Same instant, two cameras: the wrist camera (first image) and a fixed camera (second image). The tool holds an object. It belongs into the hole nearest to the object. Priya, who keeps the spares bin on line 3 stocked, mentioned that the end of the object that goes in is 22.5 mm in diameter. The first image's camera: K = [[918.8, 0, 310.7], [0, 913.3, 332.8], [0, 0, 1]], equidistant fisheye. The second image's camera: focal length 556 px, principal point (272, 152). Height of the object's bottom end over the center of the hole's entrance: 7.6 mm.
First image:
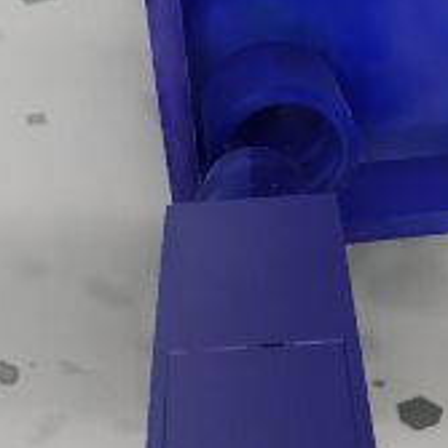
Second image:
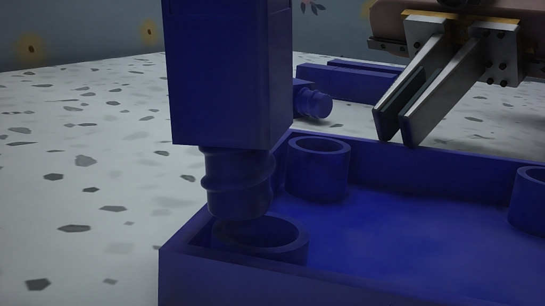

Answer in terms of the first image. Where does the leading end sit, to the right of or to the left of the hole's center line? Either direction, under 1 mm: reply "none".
left

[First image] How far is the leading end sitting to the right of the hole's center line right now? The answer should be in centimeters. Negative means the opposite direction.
-0.75

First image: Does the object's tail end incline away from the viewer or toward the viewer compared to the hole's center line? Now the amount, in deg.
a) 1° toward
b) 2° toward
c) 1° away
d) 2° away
d

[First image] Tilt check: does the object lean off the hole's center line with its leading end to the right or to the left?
right

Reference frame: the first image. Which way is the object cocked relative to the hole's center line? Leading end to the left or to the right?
right
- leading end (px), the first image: (254, 187)
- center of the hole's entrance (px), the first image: (284, 155)
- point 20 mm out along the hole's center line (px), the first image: (297, 205)
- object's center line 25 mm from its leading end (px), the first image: (257, 262)
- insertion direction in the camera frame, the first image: [-0.15, -0.64, 0.75]
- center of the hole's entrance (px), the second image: (261, 230)
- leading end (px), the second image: (239, 208)
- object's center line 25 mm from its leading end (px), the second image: (236, 134)
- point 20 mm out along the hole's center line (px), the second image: (265, 173)
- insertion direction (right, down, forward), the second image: [-0.07, 0.95, 0.29]
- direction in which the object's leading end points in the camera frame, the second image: [0.02, 0.95, 0.31]
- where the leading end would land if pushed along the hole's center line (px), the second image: (238, 229)
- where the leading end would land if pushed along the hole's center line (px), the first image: (251, 168)

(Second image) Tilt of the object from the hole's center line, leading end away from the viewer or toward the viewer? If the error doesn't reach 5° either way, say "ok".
ok

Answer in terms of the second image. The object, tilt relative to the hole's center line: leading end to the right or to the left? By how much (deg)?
5° right

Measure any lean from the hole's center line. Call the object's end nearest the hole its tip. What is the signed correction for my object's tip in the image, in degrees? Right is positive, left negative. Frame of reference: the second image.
-5°
